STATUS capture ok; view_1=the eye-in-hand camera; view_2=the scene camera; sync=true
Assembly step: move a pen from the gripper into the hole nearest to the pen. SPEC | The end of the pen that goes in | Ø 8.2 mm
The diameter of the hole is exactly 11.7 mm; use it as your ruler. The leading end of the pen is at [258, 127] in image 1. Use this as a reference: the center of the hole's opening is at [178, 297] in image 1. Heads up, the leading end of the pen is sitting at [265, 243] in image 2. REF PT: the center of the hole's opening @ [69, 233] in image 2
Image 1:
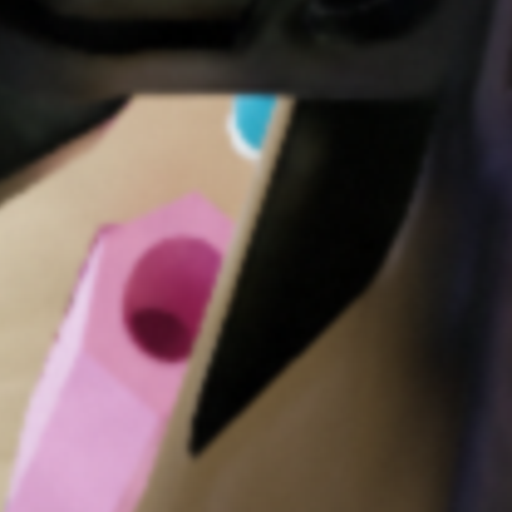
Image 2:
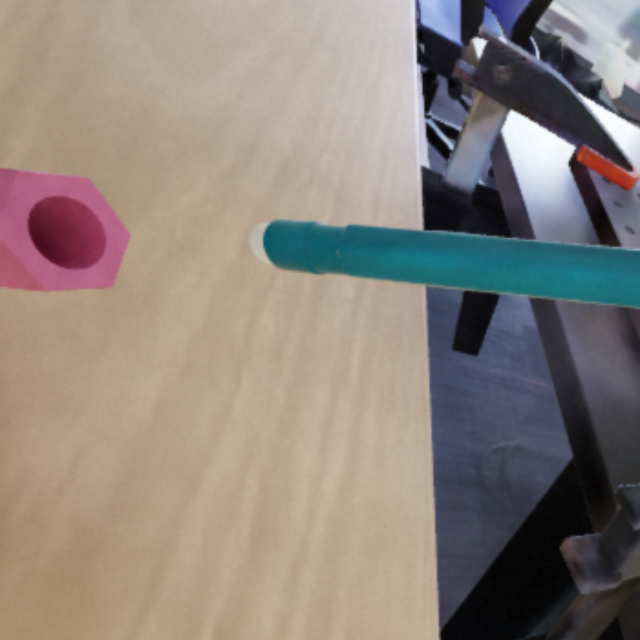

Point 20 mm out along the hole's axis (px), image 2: [185, 245]
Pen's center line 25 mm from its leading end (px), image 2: [400, 256]
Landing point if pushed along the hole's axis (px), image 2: [65, 223]
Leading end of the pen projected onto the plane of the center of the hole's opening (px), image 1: [170, 312]
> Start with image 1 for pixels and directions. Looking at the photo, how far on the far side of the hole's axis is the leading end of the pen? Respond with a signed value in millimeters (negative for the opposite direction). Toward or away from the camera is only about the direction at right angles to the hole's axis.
-2
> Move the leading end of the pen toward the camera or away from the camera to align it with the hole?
Away
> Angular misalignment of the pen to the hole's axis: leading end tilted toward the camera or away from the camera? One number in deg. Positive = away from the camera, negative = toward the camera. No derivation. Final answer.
+2.0
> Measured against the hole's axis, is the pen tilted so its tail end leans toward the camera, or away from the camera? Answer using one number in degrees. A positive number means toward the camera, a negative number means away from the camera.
+2.0
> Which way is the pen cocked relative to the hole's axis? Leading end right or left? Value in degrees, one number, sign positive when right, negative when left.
-7.9
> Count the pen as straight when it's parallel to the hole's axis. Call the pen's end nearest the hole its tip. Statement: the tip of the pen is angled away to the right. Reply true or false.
false
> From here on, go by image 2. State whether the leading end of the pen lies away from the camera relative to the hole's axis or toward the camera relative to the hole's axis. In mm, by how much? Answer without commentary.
0 mm
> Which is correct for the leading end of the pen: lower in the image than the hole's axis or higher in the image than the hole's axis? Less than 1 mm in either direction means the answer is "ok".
Higher
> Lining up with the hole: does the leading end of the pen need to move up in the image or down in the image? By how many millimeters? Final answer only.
2 mm down
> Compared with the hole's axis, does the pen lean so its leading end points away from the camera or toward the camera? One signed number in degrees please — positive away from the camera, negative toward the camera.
+8.2
